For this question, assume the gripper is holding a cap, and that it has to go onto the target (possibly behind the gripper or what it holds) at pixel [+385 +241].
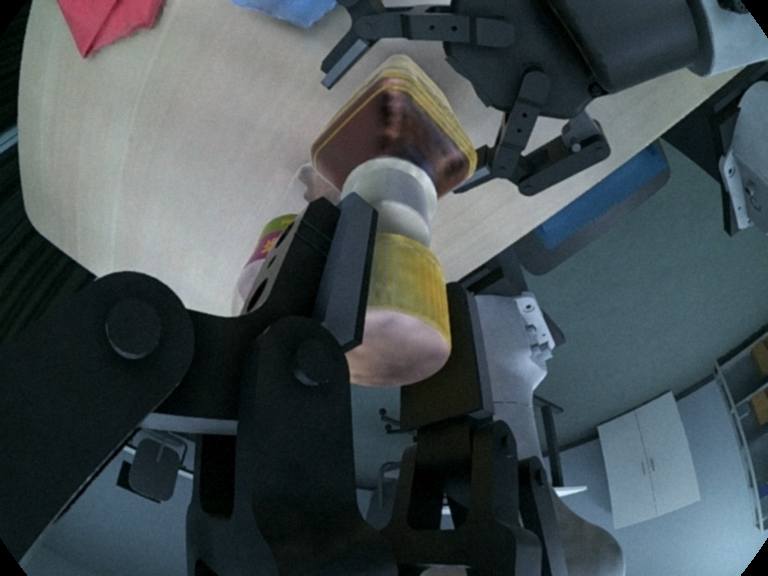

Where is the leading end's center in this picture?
(382, 282)
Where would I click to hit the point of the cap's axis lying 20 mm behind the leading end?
(377, 348)
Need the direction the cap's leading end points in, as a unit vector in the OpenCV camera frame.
[0.04, -0.72, 0.70]
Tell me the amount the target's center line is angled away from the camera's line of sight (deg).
38°
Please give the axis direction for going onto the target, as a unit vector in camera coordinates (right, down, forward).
[0.06, -0.72, 0.69]
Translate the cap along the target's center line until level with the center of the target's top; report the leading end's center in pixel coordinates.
(384, 252)
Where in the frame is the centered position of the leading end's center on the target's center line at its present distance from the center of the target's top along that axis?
(382, 271)
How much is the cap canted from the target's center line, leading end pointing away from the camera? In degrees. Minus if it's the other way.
0
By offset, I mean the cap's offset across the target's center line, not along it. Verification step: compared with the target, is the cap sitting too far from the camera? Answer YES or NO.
YES
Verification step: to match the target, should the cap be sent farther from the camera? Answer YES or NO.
NO
